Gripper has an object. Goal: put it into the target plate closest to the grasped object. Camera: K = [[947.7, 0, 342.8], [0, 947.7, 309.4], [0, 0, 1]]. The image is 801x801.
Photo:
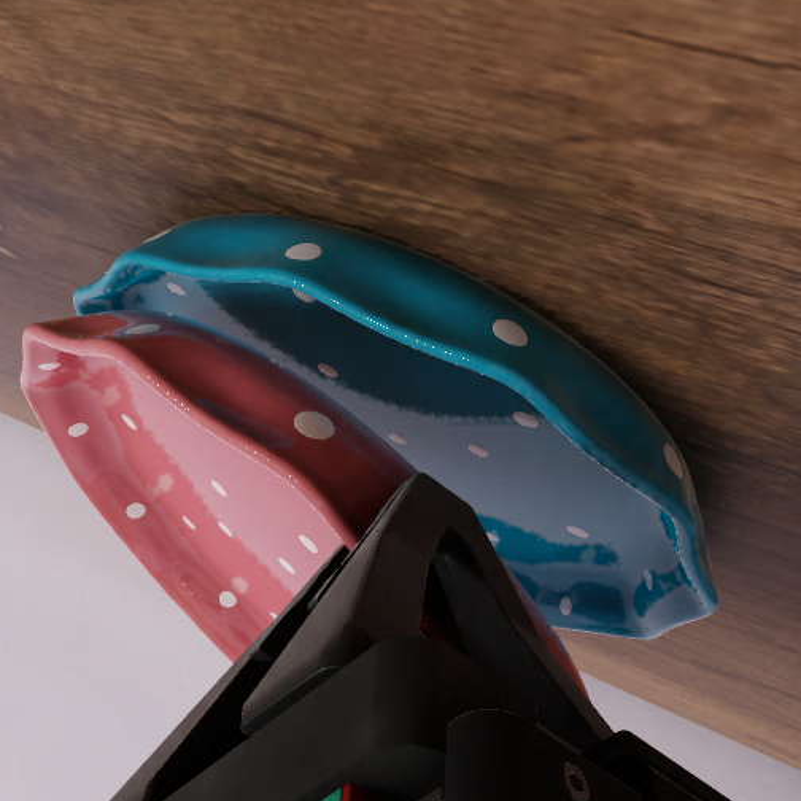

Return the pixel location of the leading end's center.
(325, 549)

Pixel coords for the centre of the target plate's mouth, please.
(367, 472)

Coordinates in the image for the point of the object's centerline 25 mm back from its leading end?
(265, 616)

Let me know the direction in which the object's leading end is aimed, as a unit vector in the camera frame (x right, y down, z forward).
[0.64, -0.61, 0.47]

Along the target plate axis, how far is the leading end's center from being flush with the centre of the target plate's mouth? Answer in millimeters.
26.2 mm

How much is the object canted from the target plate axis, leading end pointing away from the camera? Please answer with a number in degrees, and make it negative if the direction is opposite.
+4.7

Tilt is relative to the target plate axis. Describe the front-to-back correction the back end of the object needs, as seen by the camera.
Leaning away from the camera

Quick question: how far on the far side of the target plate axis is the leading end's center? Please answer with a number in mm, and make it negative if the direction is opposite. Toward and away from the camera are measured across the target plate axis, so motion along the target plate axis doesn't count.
-1.3

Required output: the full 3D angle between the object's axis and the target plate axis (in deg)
14.7 degrees
